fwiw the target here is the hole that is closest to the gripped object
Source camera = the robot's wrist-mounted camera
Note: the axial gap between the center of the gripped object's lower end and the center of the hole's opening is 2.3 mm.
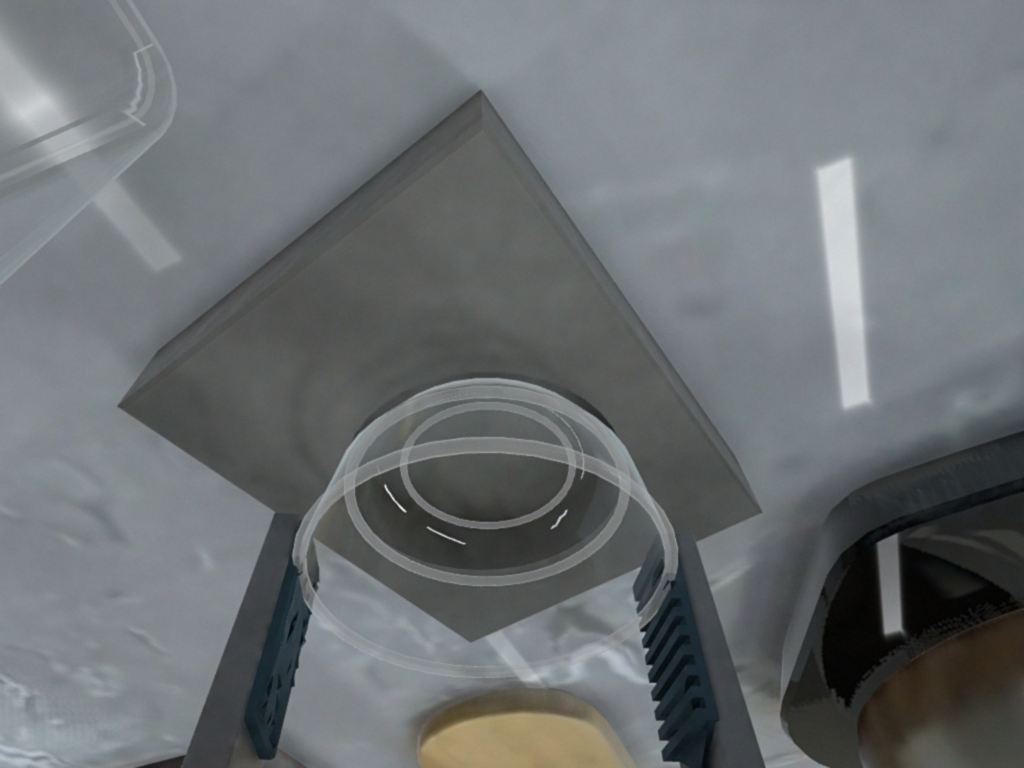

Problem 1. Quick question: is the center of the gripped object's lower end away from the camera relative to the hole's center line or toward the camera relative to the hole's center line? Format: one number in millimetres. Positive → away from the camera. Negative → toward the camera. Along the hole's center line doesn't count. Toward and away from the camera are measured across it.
-9.4
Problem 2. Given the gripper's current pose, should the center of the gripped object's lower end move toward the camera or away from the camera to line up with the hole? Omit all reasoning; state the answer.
Away
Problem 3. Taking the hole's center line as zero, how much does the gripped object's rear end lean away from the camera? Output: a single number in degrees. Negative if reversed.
0
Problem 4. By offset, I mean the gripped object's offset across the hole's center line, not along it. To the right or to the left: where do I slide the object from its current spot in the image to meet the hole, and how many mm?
To the left, 0.7 mm
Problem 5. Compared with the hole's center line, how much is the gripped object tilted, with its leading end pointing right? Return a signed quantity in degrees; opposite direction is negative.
1
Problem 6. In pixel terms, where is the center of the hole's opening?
(486, 484)
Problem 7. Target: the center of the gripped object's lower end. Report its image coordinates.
(488, 465)
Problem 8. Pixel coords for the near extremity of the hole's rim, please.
(483, 371)
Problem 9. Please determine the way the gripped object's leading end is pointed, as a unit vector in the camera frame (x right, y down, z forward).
[-0.02, -0.61, 0.79]
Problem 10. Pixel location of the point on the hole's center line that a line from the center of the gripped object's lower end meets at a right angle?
(486, 490)
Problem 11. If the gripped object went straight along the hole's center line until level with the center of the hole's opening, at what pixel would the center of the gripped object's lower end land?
(488, 459)
